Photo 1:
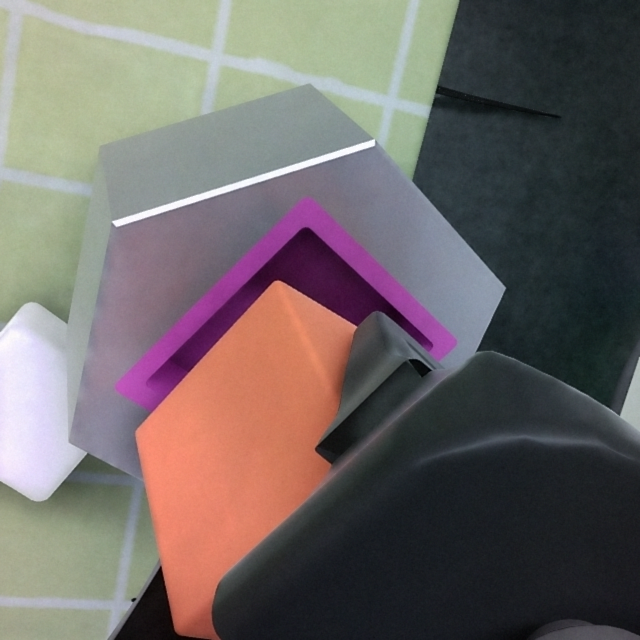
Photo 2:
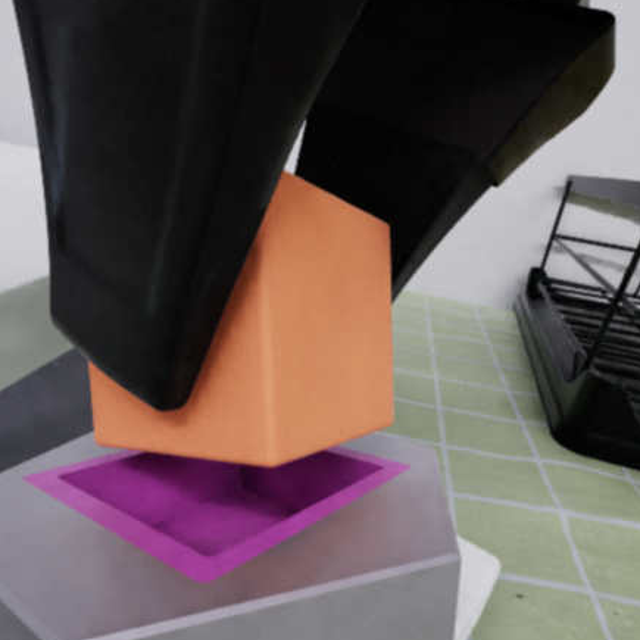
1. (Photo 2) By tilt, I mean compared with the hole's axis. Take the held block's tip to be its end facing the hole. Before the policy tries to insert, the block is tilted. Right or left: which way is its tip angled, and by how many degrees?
Right, 2 degrees
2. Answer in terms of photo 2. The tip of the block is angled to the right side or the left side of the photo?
It is angled to the right side.
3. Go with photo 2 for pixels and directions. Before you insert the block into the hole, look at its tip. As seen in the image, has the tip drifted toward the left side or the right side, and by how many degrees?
The right side, 2 degrees
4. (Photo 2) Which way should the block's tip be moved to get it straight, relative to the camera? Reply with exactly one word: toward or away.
away
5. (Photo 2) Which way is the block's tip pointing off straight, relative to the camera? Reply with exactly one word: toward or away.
toward
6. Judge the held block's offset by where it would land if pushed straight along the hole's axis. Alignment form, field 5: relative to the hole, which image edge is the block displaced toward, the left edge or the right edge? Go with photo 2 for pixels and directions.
Right edge
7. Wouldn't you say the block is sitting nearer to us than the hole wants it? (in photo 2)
No
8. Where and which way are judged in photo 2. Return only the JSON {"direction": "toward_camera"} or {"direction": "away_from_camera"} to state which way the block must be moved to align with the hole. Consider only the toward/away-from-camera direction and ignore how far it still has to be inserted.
{"direction": "toward_camera"}
